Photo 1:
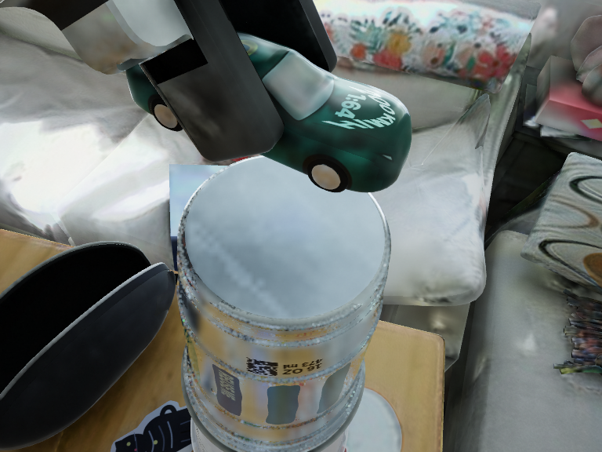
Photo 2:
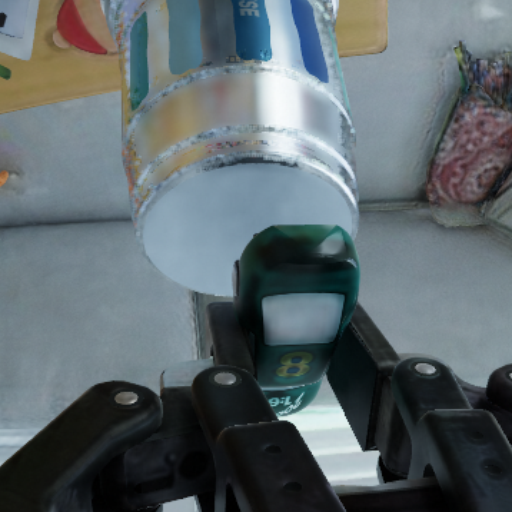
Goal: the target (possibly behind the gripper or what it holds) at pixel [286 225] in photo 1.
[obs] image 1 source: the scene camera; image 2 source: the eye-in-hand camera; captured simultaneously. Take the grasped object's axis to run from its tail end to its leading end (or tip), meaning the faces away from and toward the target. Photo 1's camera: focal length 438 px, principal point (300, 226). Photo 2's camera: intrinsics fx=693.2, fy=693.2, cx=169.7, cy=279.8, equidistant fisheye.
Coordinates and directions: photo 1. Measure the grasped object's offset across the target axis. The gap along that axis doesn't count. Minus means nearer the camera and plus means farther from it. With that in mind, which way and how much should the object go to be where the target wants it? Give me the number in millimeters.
-7.4 mm
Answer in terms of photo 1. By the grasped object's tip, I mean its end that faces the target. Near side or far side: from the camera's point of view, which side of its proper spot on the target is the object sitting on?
Far side
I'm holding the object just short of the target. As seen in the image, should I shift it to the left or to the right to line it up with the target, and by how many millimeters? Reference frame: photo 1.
To the right, 6.7 mm
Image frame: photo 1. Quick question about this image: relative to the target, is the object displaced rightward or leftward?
It's displaced leftward.
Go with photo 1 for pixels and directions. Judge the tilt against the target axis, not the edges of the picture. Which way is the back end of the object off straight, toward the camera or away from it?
Away from the camera, by 2°.
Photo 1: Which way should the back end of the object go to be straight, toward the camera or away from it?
Toward the camera, by 2°.
